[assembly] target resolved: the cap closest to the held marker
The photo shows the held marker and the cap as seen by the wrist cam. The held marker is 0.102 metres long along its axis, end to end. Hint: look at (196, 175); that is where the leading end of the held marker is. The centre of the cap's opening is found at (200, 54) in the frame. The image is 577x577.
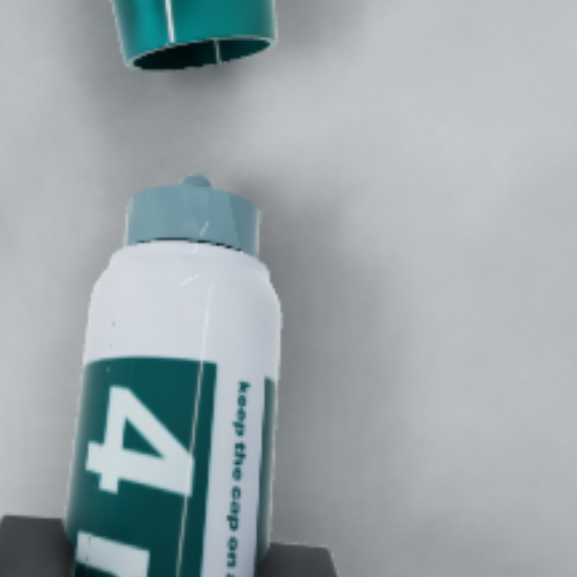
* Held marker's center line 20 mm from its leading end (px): (178, 380)
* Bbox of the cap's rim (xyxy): [132, 38, 270, 69]
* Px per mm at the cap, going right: 10.5
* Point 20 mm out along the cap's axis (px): (228, 261)
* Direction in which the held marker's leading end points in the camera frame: [0.10, -0.93, 0.35]
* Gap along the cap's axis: 11 mm
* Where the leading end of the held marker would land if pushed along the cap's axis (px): (181, 57)
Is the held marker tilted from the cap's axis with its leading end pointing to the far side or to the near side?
Far side
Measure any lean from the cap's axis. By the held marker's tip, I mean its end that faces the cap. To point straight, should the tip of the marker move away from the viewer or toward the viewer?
toward
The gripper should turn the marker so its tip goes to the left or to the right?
So the tip goes to the left.
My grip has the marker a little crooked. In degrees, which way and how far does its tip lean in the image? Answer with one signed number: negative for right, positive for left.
-11°
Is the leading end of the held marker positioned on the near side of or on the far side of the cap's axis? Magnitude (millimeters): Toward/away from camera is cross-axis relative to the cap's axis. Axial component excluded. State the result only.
0 mm
